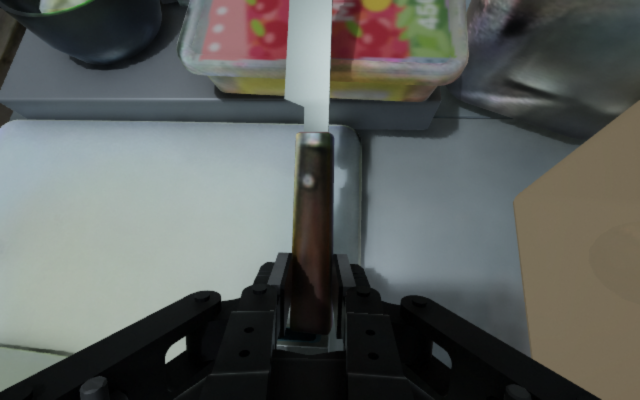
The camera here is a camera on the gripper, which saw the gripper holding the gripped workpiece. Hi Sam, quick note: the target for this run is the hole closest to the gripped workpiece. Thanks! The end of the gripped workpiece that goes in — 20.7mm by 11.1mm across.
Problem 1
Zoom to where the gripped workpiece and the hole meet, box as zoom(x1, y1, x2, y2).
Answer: zoom(240, 190, 420, 370)
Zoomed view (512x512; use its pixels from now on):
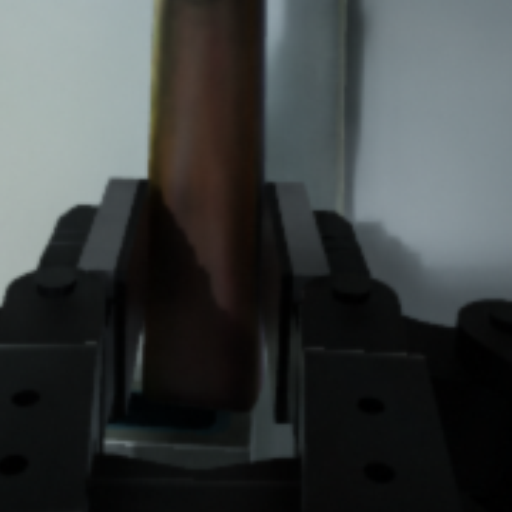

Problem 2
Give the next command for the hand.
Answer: Roll the gripped workpiece 8.1° counterclockwise, as seen from its rear end. Move the gripped workpiece 8.0 mm left. Then slide it straight in.

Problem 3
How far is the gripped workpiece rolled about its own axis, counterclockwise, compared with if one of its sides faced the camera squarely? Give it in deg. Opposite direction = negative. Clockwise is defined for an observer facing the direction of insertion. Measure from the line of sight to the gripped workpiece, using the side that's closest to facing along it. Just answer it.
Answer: -13.1

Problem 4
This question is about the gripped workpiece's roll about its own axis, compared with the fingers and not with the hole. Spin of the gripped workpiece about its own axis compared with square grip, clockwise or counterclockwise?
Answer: clockwise
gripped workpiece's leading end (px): (202, 398)
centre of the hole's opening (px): (156, 410)
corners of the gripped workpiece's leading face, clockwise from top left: (156, 378), (263, 391), (252, 420), (139, 405)
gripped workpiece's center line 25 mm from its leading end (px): (205, 260)
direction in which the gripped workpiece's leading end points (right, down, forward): [-0.02, 1.00, 0.09]
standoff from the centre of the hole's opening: 2.1 mm
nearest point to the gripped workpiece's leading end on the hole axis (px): (156, 398)
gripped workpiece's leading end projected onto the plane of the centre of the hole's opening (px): (202, 409)
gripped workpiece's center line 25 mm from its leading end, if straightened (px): (205, 259)
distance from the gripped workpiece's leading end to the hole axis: 8.0 mm
